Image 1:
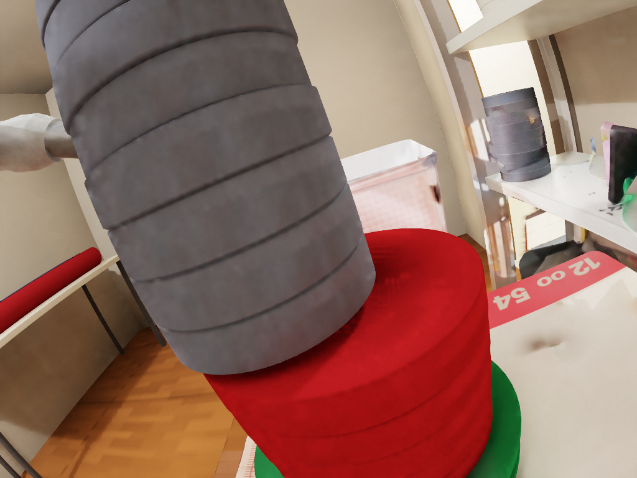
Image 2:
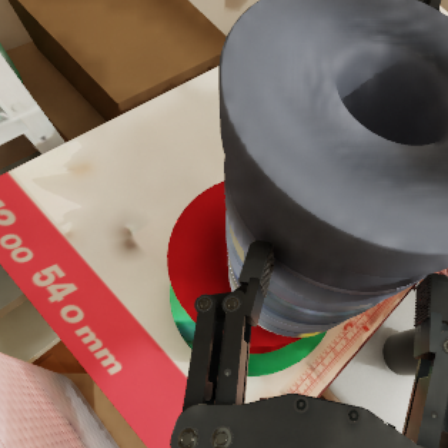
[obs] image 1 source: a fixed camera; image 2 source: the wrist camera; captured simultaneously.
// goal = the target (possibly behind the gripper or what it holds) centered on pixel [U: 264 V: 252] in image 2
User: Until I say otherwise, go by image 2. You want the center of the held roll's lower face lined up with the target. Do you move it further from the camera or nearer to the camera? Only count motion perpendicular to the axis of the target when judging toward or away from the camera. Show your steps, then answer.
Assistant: Image 2: leading end at [296, 269], target at [264, 252]
Image 1: leading end at [270, 301], target at [330, 288]
Let g be the gap along the axis, d the offset away from image 2's camera, and s the offset to the right in image 2
s ≈ 34.1 mm
In image 2 it looks -8.8 mm out along the axis: 0.36 g + 0.92 d - 0.14 s = -8.8
In image 1 it looks 5.1 mm out along the axis: 0.91 g - 0.4 d - 0.12 s = 5.1
Solving: g = 7.0 mm, d = -7.1 mm
Answer: Further

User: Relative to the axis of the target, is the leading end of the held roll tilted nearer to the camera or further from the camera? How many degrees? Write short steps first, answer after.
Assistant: Leading end at [296, 269]
50 mm back along its center line: [308, 248]
If it were straight, that would be at [307, 250]
The difference has a component of 1.7 px further from the camera
At about 1.17 px/mm, that's 1.7 / 1.17 = 1.5 mm
Its top leans asin(1.5 / 50) = 2° that way, so its leading end points nearer to the camera
Answer: 2° nearer

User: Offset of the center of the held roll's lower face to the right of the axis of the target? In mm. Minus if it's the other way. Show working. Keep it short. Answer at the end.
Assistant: Leading end at [296, 269], target at [264, 252]
Gap along the axis ≈ 6.9 mm
Pushed straight on, it lands at [295, 271]
Its miss has a component of 36.1 px to the right
Scale that way ≈ 1.06 px/mm
Offset = 36.1 / 1.06 = 34.1 mm
Answer: 34.1
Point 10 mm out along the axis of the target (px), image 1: [325, 273]
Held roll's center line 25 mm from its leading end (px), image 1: [253, 263]
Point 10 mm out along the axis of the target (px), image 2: [265, 248]
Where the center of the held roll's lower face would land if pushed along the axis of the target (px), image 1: [275, 311]

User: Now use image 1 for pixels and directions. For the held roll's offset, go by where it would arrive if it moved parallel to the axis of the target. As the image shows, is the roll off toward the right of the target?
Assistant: No
